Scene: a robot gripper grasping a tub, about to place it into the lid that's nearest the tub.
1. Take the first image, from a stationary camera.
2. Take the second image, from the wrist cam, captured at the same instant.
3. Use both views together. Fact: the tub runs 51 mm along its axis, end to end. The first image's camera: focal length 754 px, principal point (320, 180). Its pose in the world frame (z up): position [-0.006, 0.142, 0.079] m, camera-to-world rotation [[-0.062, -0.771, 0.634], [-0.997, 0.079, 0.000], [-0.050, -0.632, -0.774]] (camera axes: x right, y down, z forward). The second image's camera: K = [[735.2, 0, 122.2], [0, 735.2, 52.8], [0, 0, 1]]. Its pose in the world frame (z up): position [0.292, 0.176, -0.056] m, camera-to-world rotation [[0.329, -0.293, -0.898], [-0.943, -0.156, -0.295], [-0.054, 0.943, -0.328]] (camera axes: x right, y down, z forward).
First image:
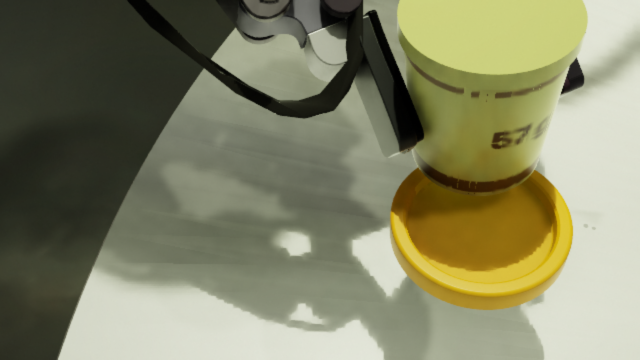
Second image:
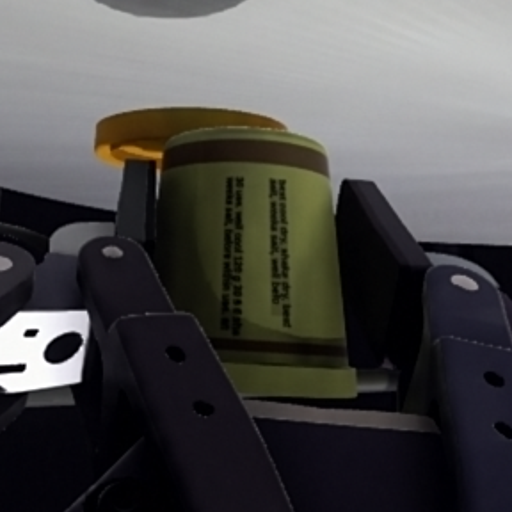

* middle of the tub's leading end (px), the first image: (474, 150)
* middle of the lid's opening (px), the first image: (480, 217)
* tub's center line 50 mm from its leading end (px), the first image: (490, 13)
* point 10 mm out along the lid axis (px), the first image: (484, 195)
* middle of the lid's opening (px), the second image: (190, 158)
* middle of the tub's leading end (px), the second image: (244, 146)
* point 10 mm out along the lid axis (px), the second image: (189, 197)
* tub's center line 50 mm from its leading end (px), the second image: (242, 381)
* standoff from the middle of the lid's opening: 0.8 mm
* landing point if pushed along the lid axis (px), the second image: (244, 143)
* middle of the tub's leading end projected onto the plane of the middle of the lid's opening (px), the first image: (474, 152)
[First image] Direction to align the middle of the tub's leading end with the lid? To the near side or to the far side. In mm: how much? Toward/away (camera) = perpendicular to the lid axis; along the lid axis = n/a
near side, 23.8 mm
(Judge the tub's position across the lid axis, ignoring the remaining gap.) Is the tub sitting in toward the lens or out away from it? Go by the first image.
out
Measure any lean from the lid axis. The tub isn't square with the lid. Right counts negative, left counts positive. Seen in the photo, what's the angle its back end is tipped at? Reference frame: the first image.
2°
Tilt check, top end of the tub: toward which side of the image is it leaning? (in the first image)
Left
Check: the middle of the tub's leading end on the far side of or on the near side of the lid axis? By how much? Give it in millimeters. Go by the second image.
near side, 20.5 mm
